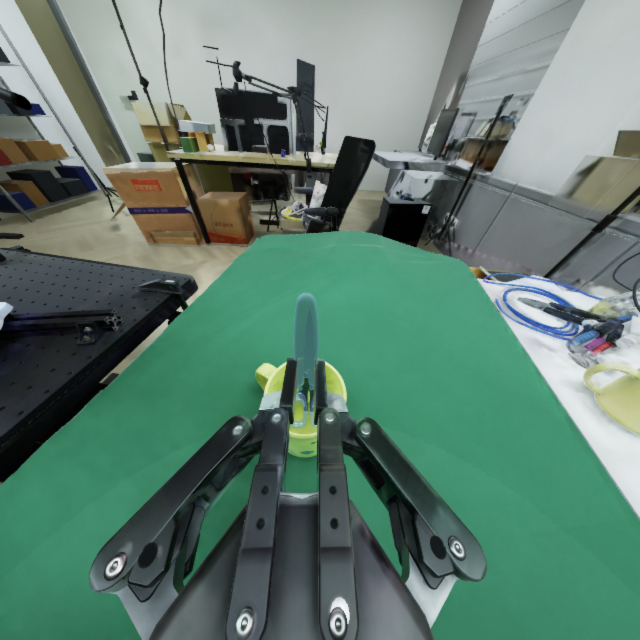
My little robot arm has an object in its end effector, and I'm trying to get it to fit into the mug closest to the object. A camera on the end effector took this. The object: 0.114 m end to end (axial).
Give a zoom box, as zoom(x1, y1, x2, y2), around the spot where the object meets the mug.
zoom(210, 320, 400, 510)
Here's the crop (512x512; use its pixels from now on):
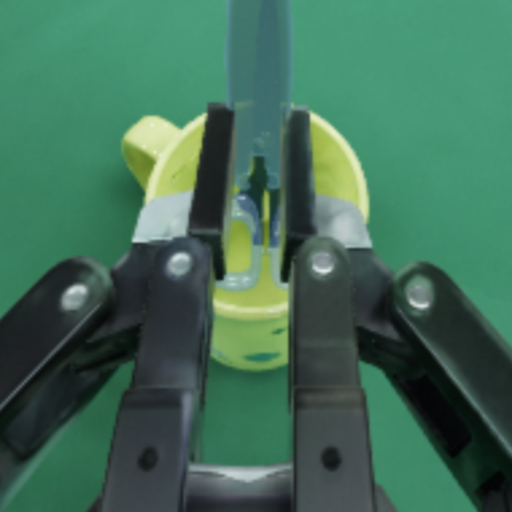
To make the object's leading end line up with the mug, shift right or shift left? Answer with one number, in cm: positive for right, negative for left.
-0.04
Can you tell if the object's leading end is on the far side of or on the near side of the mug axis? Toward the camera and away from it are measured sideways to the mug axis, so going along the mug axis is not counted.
near side
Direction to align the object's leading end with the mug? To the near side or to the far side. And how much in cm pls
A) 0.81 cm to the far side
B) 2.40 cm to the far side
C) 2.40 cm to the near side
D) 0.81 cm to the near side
A
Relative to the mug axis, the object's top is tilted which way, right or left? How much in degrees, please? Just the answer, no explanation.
0°
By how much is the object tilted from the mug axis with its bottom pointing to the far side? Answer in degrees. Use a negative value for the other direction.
+4
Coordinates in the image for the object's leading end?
[258, 181]
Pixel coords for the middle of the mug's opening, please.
[257, 192]
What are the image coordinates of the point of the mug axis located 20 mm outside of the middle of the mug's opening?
[257, 167]
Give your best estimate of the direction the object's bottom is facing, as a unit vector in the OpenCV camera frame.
[-0.06, 0.65, 0.76]
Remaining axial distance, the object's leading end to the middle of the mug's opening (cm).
2.61 cm
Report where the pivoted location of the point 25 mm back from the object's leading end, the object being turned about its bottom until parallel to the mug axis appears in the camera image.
[258, 144]
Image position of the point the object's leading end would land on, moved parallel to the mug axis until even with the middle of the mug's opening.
[259, 213]
